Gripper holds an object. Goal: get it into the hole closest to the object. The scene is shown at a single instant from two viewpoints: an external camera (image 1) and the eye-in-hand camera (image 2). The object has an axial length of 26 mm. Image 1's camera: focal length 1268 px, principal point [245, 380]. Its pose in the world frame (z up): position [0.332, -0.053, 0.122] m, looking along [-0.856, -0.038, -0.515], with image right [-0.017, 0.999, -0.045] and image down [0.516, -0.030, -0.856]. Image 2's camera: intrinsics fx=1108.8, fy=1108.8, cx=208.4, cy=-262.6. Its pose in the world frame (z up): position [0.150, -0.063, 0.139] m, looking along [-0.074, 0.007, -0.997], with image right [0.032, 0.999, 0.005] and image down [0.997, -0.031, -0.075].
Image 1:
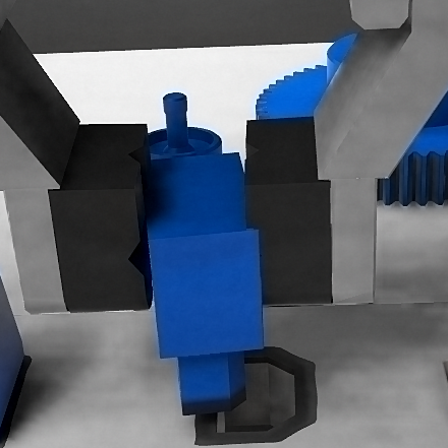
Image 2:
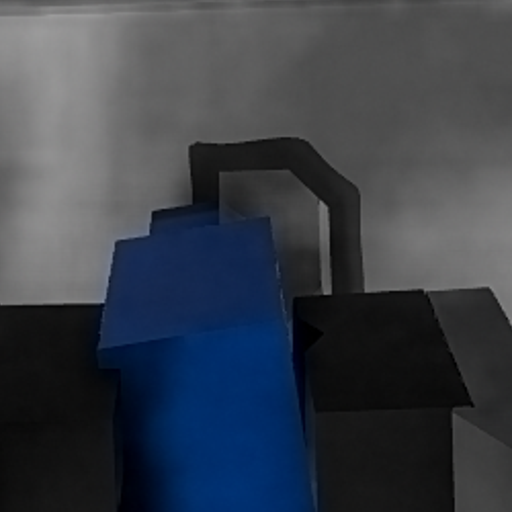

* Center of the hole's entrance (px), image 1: [256, 393]
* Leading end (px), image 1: [209, 375]
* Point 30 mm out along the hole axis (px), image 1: [246, 176]
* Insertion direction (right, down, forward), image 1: [0.04, 0.86, 0.52]
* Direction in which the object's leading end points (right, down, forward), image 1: [0.04, 0.82, 0.57]
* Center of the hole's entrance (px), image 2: [276, 275]
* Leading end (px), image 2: [211, 297]
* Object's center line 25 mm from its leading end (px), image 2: [216, 485]
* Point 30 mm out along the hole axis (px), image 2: [307, 469]
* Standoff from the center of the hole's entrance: 3.1 mm
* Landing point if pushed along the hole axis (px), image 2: [211, 282]
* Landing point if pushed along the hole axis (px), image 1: [211, 395]

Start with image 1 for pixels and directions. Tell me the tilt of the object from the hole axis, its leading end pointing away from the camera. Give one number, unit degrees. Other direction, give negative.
4

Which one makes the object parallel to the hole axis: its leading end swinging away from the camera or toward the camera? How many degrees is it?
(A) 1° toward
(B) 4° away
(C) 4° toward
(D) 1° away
C

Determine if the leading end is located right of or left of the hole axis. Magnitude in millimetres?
Left, 5.9 mm

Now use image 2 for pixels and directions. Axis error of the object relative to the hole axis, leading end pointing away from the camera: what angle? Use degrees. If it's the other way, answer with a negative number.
-4

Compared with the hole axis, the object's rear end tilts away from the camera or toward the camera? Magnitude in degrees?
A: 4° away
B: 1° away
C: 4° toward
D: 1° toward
A
